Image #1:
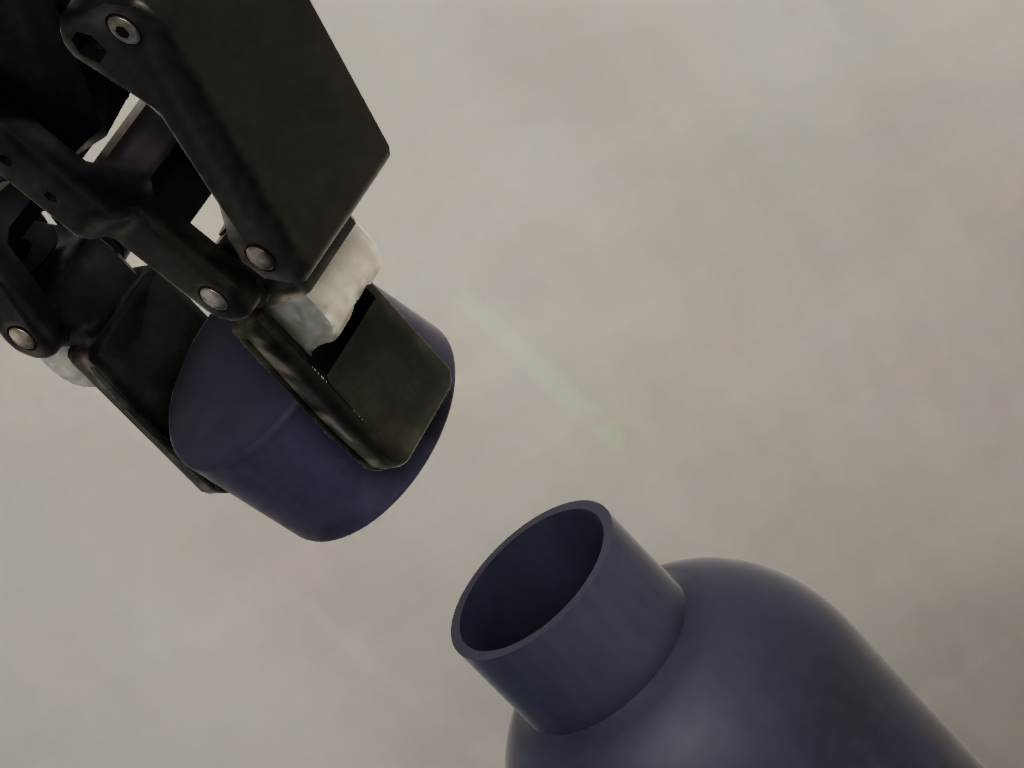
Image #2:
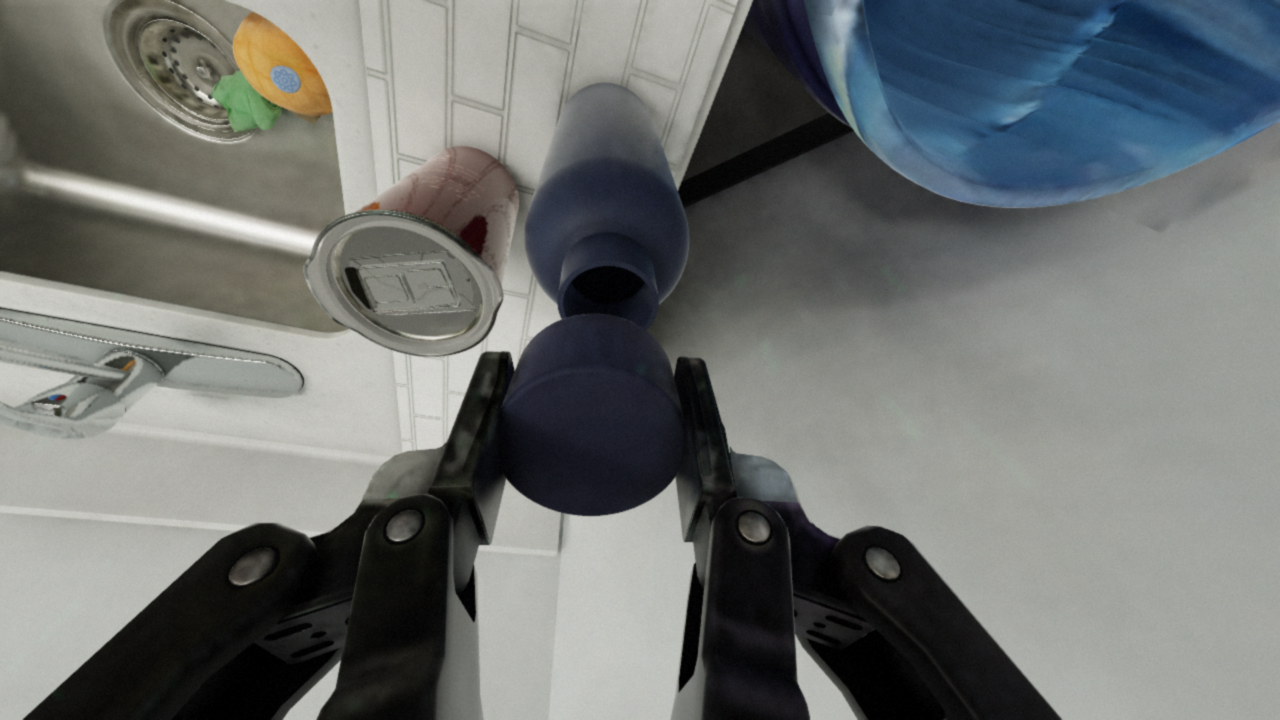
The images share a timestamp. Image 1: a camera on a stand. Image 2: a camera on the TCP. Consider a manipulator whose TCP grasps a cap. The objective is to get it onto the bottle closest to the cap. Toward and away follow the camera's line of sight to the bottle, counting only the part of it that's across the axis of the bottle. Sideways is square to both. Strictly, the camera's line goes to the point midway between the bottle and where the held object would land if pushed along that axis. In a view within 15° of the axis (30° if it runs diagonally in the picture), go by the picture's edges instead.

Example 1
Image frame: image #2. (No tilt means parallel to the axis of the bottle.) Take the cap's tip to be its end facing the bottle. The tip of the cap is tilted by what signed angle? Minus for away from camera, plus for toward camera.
-13°
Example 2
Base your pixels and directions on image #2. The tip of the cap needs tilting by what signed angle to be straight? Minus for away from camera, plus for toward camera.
+13°
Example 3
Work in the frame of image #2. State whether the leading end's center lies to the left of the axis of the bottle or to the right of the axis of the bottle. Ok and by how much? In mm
3.9 mm left
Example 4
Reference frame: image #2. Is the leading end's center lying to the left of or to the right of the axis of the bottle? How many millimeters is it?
3.9 mm left
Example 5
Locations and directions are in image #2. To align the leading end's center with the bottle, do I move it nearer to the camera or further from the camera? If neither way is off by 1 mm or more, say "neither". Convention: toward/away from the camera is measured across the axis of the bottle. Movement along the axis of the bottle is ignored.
further
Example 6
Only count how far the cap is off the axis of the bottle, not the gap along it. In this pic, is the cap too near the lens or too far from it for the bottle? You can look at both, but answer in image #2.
Too near
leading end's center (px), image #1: (370, 433)
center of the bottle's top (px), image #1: (530, 579)
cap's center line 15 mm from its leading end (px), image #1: (305, 390)
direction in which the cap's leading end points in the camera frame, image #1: [0.70, 0.48, 0.53]
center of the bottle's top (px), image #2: (608, 306)
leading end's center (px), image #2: (595, 383)
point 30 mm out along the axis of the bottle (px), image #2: (609, 362)
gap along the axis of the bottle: 44.4 mm
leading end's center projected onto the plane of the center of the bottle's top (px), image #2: (597, 294)
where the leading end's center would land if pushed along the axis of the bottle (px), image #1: (532, 599)
